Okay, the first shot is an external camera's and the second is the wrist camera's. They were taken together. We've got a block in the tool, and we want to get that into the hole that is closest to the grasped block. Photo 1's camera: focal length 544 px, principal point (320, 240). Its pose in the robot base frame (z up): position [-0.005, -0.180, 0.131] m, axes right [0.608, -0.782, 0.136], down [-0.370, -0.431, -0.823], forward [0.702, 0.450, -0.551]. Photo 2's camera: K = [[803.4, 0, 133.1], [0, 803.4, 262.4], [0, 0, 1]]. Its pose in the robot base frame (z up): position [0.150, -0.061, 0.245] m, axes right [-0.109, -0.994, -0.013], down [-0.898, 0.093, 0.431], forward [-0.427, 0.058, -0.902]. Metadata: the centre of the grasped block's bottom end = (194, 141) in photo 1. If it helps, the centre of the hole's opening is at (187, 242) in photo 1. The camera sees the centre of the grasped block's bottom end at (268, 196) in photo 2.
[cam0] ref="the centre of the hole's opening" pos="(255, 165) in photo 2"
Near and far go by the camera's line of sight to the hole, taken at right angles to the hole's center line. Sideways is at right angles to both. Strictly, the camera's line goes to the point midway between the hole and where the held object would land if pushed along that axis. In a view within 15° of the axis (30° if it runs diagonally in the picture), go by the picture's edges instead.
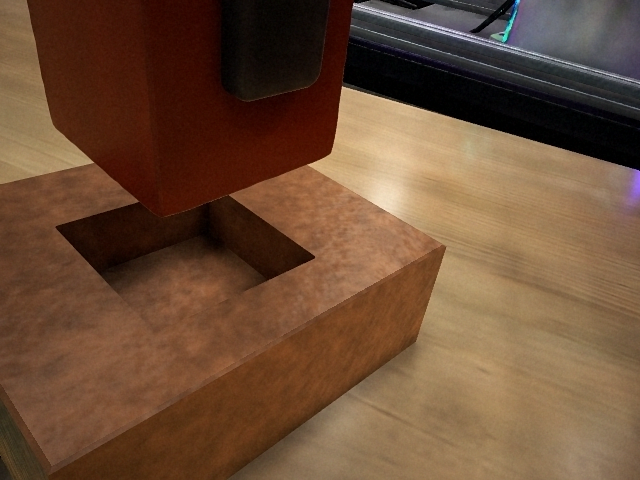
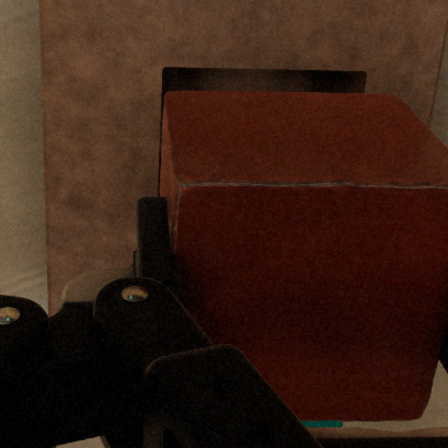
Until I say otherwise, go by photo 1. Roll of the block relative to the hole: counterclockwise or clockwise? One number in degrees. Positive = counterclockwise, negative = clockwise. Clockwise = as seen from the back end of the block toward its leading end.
0
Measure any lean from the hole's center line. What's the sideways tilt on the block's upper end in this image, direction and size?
Left, 2°
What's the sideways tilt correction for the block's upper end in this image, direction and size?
Right, 2°
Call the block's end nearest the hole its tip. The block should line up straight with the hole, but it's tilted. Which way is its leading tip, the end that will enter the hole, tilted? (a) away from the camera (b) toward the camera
a
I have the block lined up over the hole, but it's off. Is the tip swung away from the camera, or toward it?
Away from the camera.
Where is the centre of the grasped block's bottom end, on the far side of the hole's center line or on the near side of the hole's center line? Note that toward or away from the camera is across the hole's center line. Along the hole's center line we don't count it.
Far side
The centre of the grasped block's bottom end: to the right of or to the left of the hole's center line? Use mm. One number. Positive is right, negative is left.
+1.5
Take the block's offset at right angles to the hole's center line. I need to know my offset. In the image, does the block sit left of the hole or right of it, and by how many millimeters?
Right of it, 1.5 mm
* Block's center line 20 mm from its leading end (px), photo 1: (191, 63)
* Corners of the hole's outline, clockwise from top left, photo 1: (54, 226), (209, 181), (316, 257), (155, 333)
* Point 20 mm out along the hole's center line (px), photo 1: (187, 178)
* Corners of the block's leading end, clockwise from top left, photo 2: (162, 88), (396, 92), (360, 290), (155, 287)
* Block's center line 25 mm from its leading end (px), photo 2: (287, 247)
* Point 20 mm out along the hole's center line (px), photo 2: (266, 192)
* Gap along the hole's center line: 29.4 mm
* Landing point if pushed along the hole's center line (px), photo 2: (252, 156)
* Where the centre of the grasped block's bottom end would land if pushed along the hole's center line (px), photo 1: (193, 237)
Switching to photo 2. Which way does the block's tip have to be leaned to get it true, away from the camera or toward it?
Away
